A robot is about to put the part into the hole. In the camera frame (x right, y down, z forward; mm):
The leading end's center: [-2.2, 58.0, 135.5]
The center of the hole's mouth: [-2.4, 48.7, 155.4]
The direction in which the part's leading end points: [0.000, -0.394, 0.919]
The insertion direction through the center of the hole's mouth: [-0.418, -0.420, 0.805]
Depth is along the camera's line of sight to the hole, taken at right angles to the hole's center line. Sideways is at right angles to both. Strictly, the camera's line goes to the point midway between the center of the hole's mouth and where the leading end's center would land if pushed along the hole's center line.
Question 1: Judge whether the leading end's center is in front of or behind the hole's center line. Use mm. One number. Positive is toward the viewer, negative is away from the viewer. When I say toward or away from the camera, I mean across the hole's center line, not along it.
3.9

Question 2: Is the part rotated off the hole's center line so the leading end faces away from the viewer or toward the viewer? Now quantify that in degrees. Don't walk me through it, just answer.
Away, 13°

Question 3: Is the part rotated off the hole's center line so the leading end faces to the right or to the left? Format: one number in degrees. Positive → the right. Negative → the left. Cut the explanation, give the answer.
22

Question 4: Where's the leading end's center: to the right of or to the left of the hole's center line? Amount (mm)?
Left, 8.1 mm
